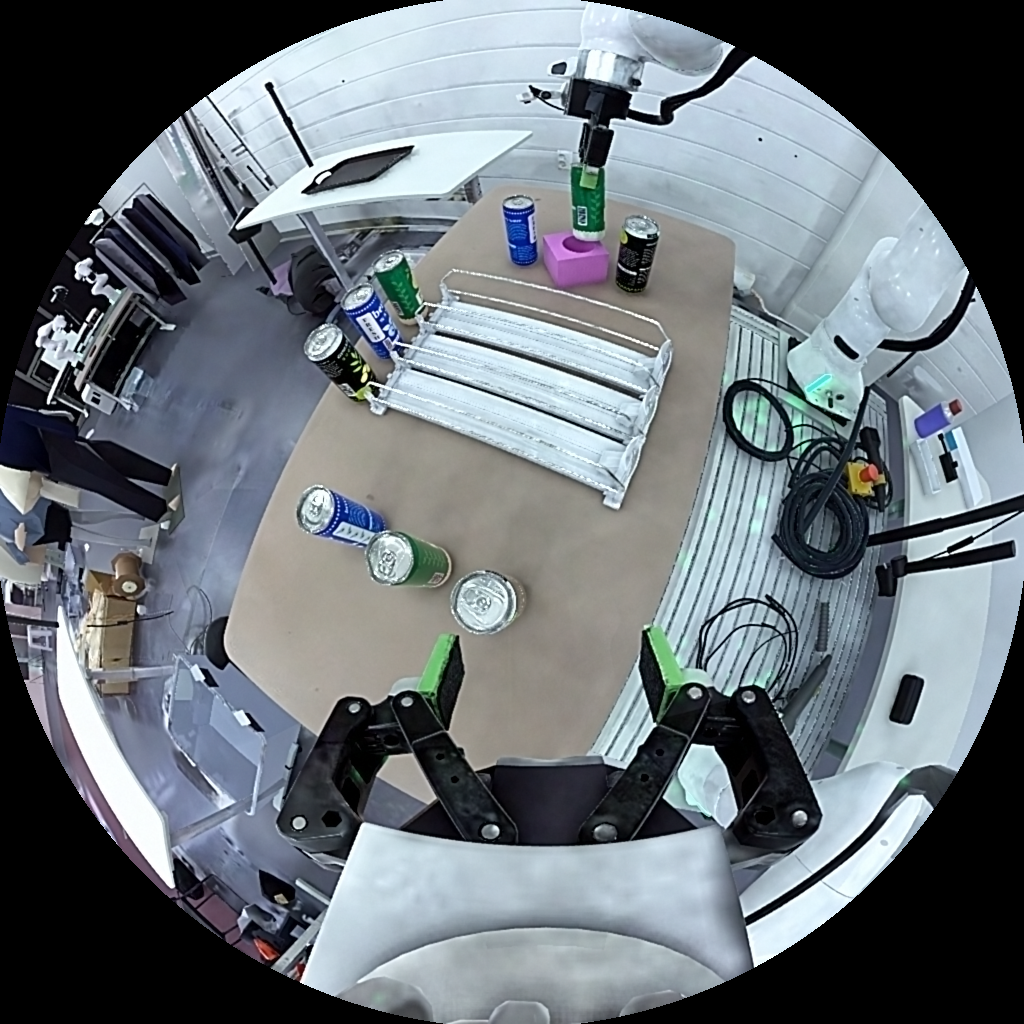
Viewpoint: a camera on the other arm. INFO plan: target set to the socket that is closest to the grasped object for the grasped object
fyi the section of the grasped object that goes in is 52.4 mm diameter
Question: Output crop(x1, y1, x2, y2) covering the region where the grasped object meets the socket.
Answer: crop(520, 170, 620, 270)
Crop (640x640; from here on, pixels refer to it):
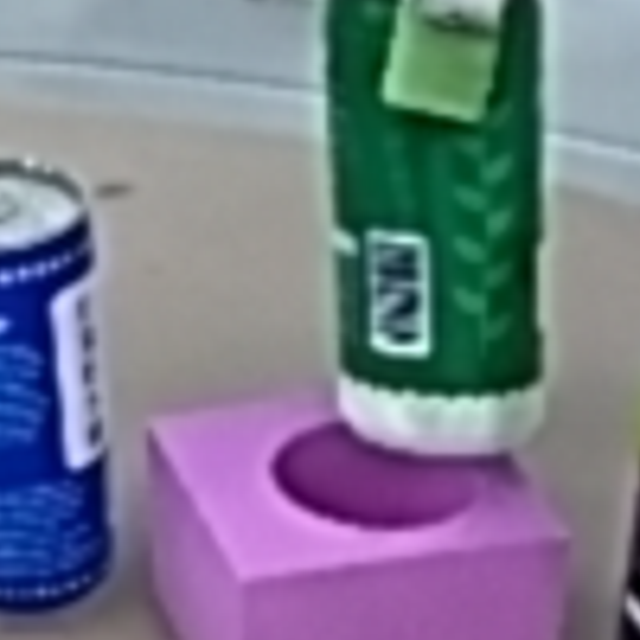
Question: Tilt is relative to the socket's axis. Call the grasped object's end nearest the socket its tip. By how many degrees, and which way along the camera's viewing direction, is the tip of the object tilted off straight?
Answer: 13.4° toward the camera
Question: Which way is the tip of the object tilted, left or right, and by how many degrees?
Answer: Right, 2.9 degrees
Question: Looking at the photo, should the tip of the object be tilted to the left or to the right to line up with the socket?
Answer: To the left.
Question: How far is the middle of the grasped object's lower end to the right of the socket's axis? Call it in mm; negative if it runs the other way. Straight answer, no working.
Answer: 16.1
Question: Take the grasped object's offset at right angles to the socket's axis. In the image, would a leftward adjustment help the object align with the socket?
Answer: Yes
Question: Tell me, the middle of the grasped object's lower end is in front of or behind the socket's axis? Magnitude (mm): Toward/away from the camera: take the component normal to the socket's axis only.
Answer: Hard to tell from this view: somewhere between 1.0 mm in front and 13.0 mm behind. I'd look again from closer, or from another side.
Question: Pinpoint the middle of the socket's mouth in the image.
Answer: (377, 472)
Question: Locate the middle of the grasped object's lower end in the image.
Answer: (441, 427)
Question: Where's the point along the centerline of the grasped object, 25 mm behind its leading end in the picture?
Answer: (441, 343)
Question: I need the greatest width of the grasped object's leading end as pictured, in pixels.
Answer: 183 px
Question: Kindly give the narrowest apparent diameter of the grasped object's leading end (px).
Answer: 57 px
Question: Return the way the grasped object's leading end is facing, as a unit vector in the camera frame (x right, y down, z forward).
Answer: [0.12, 0.44, 0.89]
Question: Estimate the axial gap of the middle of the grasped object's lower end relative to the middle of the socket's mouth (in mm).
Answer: 12.0 mm
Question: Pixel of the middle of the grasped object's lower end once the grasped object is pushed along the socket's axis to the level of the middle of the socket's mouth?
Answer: (439, 462)
